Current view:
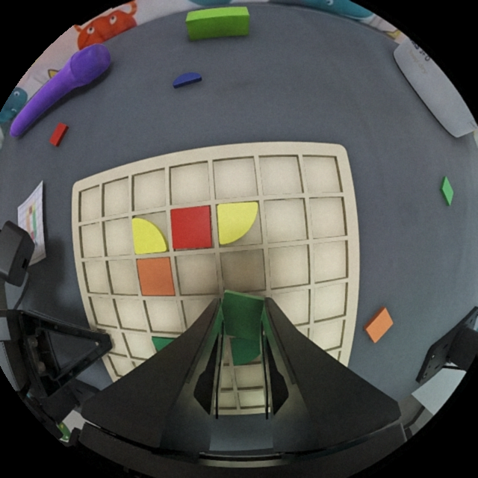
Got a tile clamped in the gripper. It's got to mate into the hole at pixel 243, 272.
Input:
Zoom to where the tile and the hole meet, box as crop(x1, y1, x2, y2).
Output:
crop(150, 190, 330, 370)
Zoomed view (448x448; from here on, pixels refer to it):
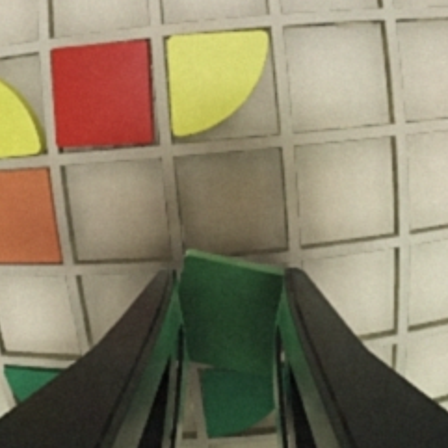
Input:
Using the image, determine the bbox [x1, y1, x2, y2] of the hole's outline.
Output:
[173, 147, 288, 259]
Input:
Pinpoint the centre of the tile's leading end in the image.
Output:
[231, 311]
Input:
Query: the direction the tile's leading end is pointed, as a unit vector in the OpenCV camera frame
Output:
[0.02, -0.02, 1.00]
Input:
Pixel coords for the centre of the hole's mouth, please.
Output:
[232, 205]
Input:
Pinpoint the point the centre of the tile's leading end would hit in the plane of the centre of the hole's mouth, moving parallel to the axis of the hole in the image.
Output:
[230, 284]
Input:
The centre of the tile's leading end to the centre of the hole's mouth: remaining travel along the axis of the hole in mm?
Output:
Hard to tell from nearly end-on: roughly 7 to 19 mm. A side view would help.
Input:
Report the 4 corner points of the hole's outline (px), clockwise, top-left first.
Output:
[173, 156], [281, 147], [288, 250], [184, 259]
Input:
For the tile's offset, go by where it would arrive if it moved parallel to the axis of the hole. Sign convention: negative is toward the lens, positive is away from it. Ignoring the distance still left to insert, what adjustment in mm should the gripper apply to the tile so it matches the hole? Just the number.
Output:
-21.1
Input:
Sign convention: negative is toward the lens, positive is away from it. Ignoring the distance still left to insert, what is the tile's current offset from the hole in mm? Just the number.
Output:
21.1
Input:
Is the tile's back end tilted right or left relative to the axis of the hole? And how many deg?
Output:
0 deg
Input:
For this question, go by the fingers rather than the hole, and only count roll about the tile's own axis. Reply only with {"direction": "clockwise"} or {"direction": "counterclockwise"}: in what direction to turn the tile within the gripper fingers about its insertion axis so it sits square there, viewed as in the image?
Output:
{"direction": "counterclockwise"}
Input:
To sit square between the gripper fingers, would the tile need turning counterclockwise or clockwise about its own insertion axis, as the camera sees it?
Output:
Counterclockwise
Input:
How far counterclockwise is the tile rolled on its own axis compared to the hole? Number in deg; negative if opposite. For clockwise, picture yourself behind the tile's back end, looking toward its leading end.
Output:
-18
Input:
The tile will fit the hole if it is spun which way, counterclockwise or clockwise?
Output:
counterclockwise
